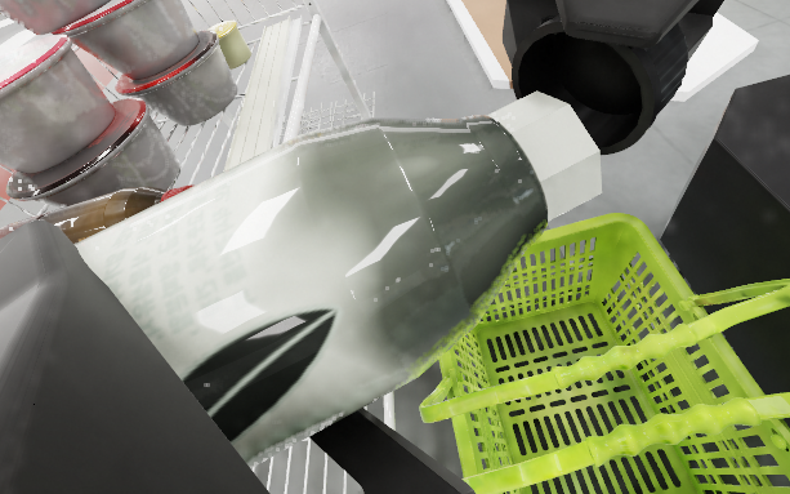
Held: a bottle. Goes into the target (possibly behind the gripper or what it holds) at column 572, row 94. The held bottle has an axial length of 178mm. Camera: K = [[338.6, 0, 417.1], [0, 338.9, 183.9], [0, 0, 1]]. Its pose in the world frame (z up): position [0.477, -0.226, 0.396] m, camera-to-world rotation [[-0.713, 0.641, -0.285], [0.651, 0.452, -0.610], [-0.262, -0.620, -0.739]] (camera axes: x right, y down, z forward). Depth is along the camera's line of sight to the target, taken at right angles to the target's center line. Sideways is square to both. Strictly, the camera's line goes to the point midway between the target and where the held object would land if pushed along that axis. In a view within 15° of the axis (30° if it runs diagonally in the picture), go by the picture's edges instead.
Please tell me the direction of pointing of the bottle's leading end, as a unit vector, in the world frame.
[-0.94, 0.34, 0.00]

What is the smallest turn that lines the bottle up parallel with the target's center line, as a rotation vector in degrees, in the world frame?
[0, -1, 20]

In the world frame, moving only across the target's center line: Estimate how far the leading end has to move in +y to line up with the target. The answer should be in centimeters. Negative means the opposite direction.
-0.29

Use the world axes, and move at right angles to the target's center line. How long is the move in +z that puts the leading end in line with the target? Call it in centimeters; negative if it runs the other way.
+0.74

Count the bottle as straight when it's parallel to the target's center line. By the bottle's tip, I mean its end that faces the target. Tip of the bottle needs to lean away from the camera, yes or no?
Yes

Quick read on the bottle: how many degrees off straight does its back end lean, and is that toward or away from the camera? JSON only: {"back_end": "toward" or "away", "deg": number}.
{"back_end": "away", "deg": 11}

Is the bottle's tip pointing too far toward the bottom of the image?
Yes

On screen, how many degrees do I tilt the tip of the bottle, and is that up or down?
17°, up

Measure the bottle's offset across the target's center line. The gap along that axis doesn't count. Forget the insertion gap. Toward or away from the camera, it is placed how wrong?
Too far away from the camera
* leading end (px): (559, 147)
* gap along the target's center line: 0.85 cm
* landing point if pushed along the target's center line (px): (581, 125)
